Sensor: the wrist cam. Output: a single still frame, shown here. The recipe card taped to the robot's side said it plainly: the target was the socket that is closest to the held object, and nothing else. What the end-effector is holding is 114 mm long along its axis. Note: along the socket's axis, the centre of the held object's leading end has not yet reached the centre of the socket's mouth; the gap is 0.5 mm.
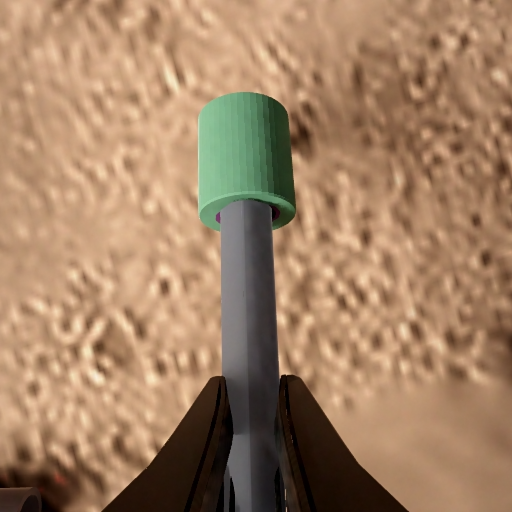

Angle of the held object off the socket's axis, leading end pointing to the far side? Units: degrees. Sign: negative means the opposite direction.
-0.7

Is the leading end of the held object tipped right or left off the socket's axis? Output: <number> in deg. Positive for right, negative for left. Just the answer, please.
+0.8

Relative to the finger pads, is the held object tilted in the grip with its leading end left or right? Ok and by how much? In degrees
0.3 degrees left

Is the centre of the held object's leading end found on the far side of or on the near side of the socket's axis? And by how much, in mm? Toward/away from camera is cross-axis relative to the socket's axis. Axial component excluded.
4 mm to the near side

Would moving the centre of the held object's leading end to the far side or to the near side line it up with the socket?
Far side
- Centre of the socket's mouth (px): (247, 216)
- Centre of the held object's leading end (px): (245, 211)
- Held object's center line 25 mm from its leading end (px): (248, 313)
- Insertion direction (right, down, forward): [-0.05, -0.94, 0.33]
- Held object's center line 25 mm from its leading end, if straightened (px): (250, 312)
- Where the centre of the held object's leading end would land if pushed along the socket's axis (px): (245, 209)
